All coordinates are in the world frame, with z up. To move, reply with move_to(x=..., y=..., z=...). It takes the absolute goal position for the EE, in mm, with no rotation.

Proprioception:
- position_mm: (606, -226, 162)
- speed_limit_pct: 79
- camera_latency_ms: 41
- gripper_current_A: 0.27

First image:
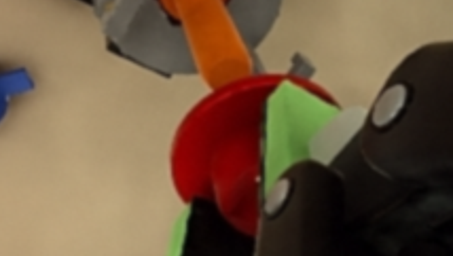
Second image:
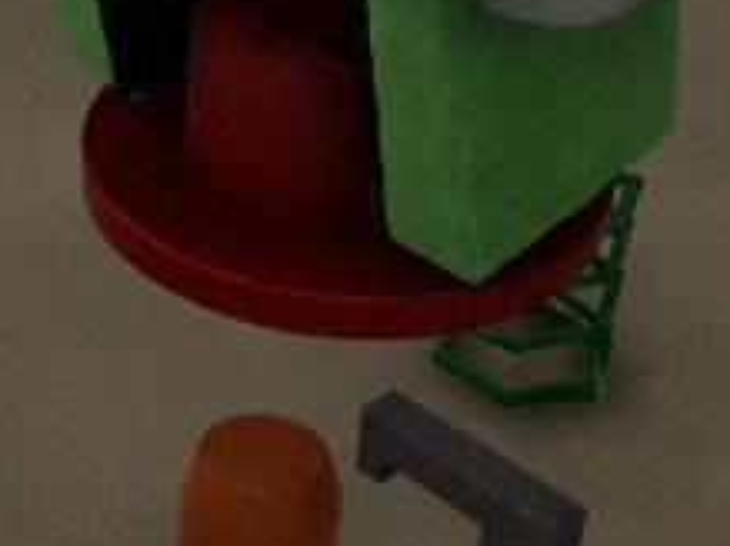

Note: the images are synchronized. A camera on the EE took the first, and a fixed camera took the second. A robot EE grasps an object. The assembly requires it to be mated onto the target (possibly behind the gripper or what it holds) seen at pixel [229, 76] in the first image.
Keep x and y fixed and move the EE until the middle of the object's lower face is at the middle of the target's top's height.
move_to(x=606, y=-226, z=135)
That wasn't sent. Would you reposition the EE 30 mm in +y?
move_to(x=606, y=-196, z=162)
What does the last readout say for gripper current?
0.27 A
